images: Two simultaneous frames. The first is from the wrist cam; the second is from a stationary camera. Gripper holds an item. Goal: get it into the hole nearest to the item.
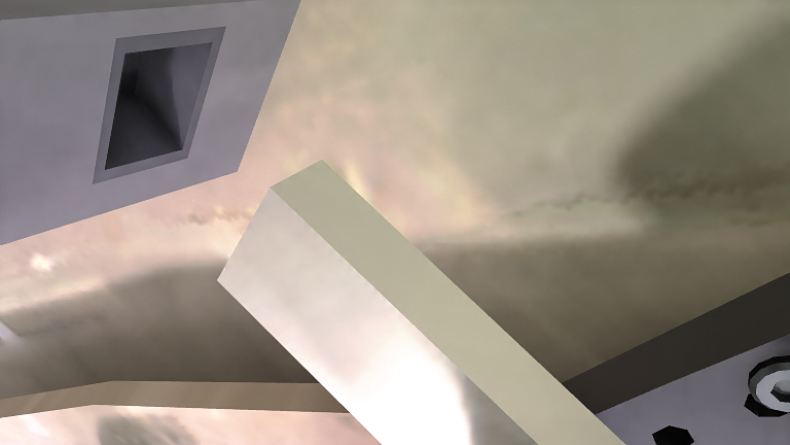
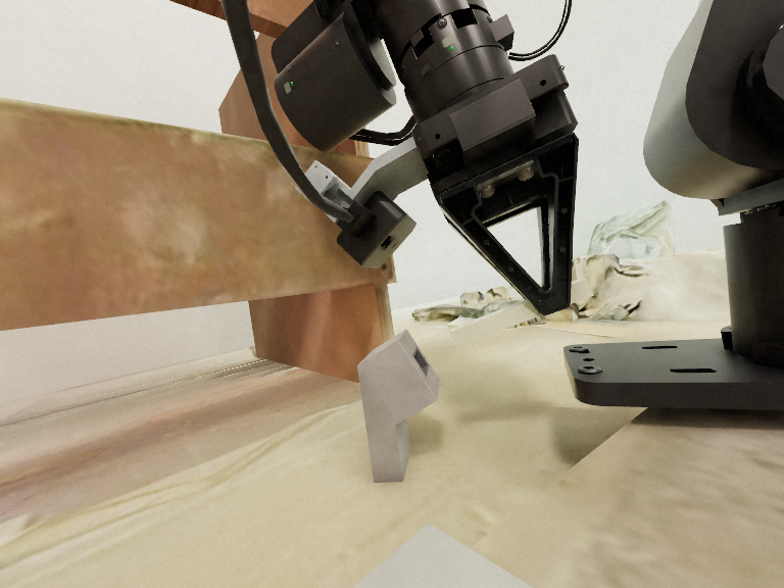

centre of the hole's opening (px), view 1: [157, 107]
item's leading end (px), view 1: [268, 220]
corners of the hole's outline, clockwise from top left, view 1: [125, 53], [212, 42], [182, 149], [104, 170]
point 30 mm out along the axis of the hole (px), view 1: [303, 280]
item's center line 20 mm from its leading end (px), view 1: [398, 346]
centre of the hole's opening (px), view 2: [421, 360]
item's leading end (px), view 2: [453, 337]
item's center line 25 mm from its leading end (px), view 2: [494, 321]
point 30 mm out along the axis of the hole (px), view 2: [465, 334]
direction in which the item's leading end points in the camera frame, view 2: [-0.89, 0.39, 0.25]
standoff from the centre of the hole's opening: 23.2 mm
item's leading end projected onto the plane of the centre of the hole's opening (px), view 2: [420, 357]
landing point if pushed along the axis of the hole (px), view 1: [153, 86]
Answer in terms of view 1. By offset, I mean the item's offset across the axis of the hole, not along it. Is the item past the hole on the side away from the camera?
No
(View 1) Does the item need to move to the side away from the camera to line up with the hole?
Yes
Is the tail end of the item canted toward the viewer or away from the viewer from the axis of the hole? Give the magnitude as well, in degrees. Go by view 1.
9° away
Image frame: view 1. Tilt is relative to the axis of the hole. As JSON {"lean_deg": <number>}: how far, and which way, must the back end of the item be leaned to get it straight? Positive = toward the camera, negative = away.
{"lean_deg": 9}
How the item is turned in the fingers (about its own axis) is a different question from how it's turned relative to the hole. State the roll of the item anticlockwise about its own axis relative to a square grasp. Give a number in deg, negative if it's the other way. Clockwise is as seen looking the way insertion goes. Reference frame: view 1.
+1
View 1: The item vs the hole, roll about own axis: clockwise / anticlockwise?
clockwise
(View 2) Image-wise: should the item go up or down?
Down
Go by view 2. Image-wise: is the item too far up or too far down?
Too far up
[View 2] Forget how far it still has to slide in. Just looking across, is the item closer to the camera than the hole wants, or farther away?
farther away
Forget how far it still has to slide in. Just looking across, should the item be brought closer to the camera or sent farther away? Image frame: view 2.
closer
